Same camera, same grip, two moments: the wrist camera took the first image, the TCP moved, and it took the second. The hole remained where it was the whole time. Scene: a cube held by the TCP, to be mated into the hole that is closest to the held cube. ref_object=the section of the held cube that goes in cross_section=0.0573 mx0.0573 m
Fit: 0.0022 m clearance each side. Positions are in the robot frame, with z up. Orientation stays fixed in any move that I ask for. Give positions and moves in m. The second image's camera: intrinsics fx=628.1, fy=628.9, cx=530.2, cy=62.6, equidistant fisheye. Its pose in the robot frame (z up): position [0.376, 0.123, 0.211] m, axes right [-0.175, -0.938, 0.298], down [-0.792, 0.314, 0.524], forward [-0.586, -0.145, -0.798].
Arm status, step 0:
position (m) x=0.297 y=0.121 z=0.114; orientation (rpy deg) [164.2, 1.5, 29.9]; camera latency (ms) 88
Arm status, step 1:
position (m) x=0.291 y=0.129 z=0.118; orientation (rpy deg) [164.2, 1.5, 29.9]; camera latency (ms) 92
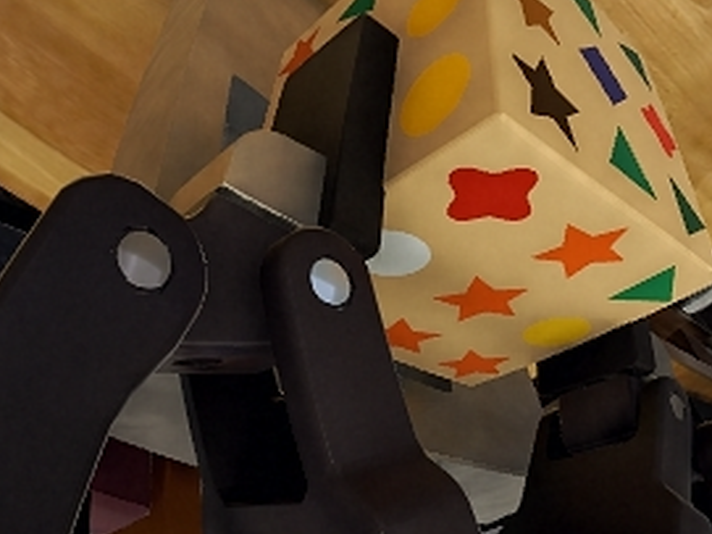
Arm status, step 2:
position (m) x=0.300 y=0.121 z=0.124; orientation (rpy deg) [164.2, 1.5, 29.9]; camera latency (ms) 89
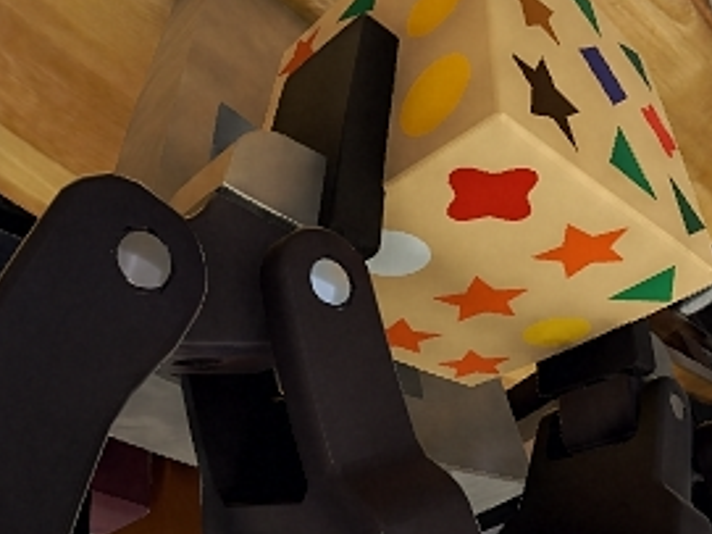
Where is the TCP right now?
x=0.300 y=0.121 z=0.124

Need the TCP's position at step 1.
x=0.291 y=0.129 z=0.118
